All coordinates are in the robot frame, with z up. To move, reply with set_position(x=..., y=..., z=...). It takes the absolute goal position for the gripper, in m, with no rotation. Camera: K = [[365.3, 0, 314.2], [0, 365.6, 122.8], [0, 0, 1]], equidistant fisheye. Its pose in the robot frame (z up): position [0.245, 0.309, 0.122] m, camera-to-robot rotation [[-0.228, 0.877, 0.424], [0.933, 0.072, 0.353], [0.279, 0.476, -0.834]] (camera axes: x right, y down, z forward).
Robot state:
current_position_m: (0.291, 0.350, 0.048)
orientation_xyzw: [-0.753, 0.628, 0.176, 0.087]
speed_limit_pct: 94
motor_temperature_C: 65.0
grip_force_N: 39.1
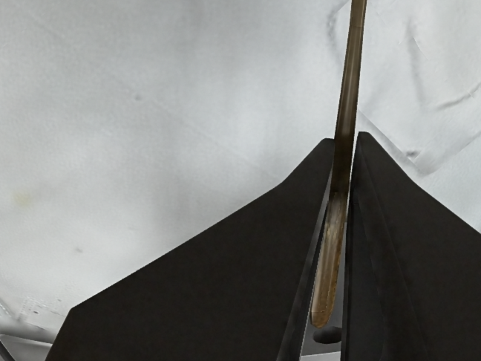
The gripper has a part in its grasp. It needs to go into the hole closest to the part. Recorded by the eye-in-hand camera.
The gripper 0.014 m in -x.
set_position(x=0.277, y=0.350, z=0.048)

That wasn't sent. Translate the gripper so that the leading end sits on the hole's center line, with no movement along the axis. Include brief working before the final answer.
Now at (0.291, 0.350, 0.048)
Move by (-0.001, 0.004, 0.002)
x: 0.291 - 0.001 = 0.290
y: 0.350 + 0.004 = 0.354
z: 0.048 + 0.002 = 0.050
=> set_position(x=0.290, y=0.354, z=0.050)
